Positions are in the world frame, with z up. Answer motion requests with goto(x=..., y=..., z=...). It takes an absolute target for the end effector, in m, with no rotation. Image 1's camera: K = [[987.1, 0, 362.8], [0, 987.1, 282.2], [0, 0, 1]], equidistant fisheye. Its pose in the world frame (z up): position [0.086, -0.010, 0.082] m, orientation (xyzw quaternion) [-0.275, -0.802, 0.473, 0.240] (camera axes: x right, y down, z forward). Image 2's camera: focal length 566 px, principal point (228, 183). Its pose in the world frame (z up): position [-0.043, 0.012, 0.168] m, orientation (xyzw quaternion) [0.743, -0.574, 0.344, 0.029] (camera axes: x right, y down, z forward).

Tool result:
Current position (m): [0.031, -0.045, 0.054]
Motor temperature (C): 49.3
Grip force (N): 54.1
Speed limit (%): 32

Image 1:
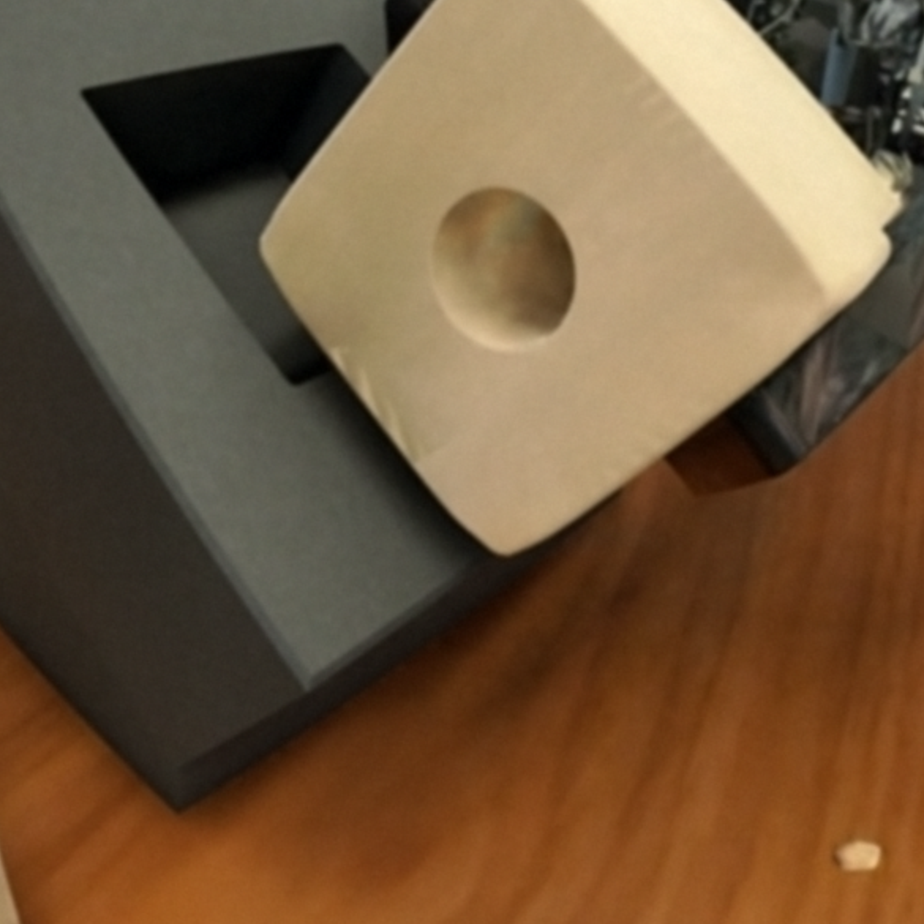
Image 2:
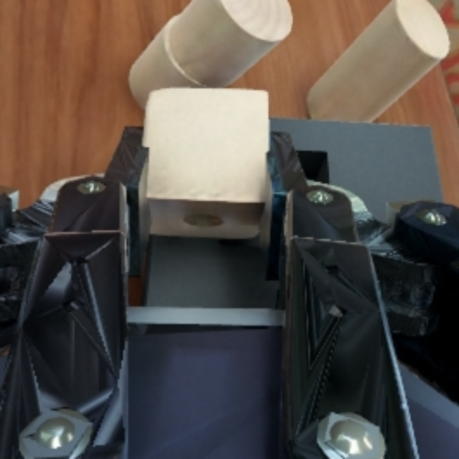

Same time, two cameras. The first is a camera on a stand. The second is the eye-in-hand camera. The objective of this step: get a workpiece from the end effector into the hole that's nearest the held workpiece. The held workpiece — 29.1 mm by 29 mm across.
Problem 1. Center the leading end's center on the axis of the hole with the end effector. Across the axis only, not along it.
goto(x=0.033, y=-0.063, z=0.064)
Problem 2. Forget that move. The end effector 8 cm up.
goto(x=0.031, y=-0.045, z=0.134)
